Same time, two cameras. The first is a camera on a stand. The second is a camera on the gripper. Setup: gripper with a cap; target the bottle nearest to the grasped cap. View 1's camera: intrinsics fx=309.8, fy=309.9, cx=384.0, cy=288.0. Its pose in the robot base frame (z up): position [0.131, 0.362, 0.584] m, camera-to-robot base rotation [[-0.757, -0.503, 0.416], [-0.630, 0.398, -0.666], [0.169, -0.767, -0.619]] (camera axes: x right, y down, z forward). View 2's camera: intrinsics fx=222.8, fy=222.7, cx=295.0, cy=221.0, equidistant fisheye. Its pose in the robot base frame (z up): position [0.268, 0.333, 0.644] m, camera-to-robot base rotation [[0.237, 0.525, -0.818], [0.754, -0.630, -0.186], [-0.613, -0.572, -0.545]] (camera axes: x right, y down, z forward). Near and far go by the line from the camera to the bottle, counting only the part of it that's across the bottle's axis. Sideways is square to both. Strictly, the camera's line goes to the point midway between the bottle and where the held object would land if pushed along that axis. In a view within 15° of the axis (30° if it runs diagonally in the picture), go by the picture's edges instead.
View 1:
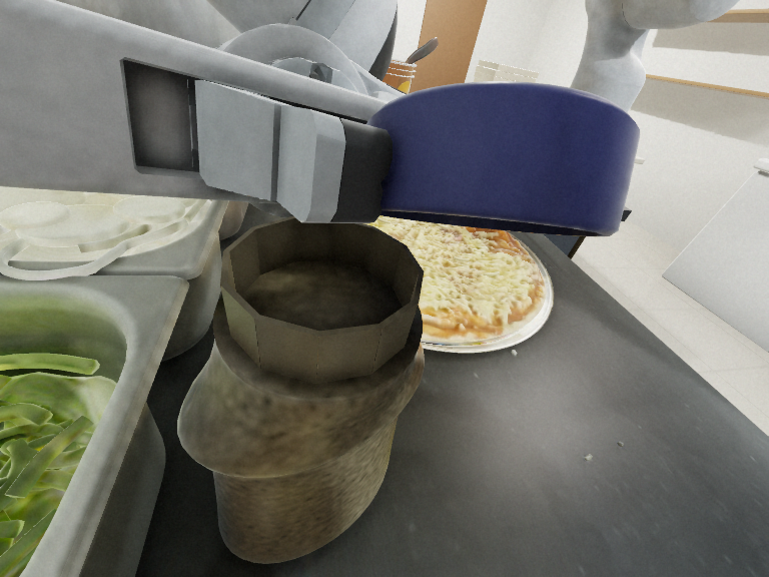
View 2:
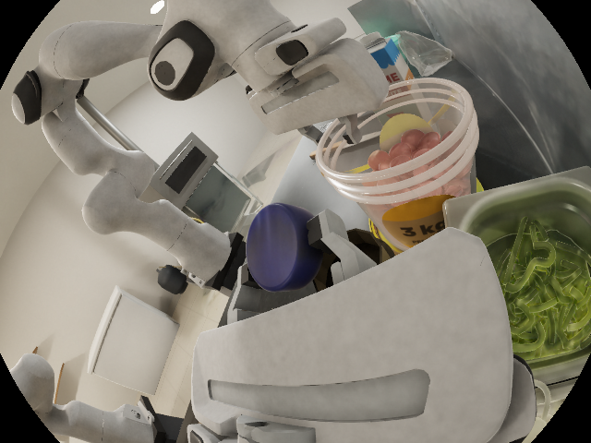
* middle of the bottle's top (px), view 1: (329, 261)
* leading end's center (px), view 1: (473, 224)
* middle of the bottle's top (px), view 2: (344, 262)
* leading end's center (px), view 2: (291, 248)
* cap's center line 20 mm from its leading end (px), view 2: (268, 246)
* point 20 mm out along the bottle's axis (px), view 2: (327, 246)
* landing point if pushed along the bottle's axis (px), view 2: (305, 259)
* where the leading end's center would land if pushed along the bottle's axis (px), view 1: (454, 274)

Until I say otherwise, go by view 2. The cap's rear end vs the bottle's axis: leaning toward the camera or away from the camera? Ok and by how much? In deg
toward, 14 degrees

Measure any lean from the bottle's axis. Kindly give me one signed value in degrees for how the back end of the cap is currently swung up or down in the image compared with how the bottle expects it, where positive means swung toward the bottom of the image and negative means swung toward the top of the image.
+24°

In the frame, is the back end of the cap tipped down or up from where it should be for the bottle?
down

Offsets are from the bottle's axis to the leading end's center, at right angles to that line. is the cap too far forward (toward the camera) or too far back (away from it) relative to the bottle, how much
too far back, 30.2 mm
